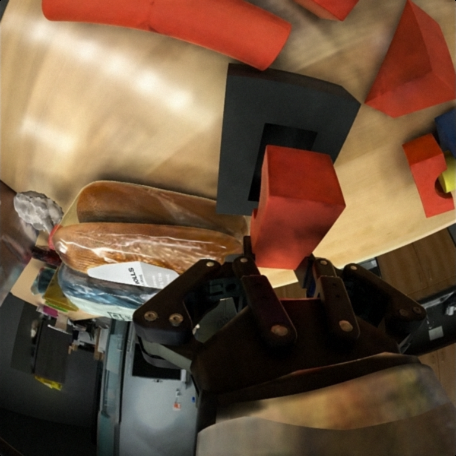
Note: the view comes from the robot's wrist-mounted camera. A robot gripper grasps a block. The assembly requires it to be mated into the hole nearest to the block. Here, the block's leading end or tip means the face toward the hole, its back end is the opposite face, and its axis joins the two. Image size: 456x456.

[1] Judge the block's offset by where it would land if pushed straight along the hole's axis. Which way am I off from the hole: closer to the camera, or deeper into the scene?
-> Closer to the camera.
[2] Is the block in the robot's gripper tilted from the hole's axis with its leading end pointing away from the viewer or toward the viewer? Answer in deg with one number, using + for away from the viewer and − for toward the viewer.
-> -2
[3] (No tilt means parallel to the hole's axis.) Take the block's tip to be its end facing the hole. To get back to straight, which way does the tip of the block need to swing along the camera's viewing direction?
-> Away from the camera
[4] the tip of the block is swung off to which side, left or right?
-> right
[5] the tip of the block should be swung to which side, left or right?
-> left
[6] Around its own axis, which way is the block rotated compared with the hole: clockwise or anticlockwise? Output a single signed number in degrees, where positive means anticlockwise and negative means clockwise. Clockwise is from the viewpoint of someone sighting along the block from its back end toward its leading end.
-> 3
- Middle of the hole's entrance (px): [279, 169]
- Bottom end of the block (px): [284, 193]
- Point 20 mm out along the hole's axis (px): [282, 188]
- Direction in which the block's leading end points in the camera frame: [0.09, -0.84, 0.54]
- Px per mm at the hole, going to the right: 1.3
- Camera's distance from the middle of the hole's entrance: 17.1 cm
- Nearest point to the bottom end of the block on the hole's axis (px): [284, 196]
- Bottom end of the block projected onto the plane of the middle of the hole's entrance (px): [278, 166]
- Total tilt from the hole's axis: 4°
